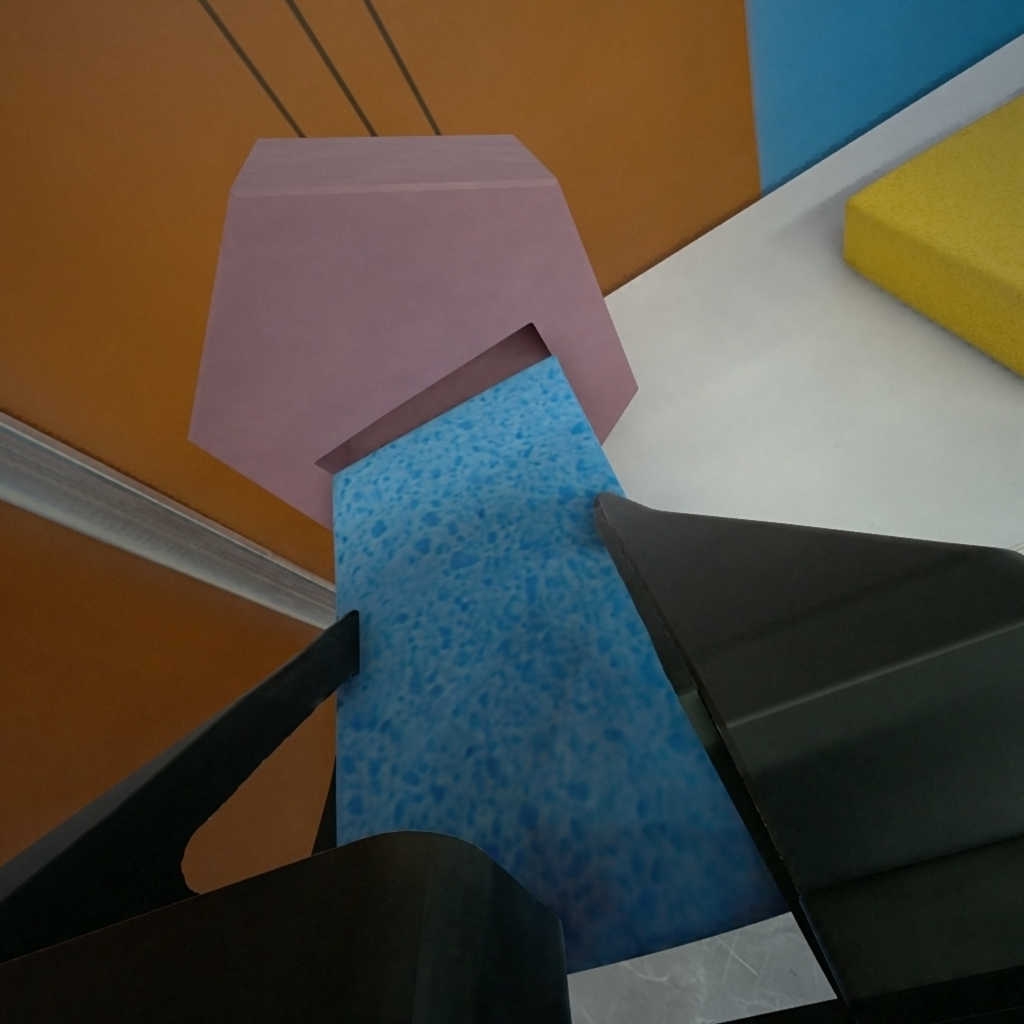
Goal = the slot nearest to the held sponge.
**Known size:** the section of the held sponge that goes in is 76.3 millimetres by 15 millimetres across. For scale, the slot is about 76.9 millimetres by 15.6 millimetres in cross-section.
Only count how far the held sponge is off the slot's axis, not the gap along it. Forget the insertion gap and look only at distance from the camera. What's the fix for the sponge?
Move it toward the camera.
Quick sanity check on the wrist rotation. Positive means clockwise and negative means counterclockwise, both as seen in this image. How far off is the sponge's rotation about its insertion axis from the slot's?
2°
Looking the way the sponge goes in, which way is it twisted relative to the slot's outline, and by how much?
Clockwise, 2°
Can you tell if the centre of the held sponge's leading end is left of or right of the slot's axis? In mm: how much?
3.8 mm right
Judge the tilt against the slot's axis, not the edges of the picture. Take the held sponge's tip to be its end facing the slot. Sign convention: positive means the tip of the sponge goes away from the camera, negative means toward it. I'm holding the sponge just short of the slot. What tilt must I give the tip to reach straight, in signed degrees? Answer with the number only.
3
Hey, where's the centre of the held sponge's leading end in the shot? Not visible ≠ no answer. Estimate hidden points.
(447, 430)
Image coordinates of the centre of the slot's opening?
(431, 413)
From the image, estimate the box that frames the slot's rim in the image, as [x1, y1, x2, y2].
[312, 320, 556, 488]
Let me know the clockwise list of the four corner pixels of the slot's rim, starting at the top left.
(312, 460), (533, 320), (556, 363), (350, 488)
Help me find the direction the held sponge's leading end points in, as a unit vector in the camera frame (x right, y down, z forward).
[-0.23, -0.77, 0.60]
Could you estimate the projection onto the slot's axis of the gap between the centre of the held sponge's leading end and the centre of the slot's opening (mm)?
2.1
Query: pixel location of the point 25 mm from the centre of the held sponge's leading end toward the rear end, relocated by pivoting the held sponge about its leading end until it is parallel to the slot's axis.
(460, 489)
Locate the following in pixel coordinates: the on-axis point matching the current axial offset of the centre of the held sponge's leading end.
(431, 417)
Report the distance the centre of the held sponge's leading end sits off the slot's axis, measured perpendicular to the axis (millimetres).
6.8
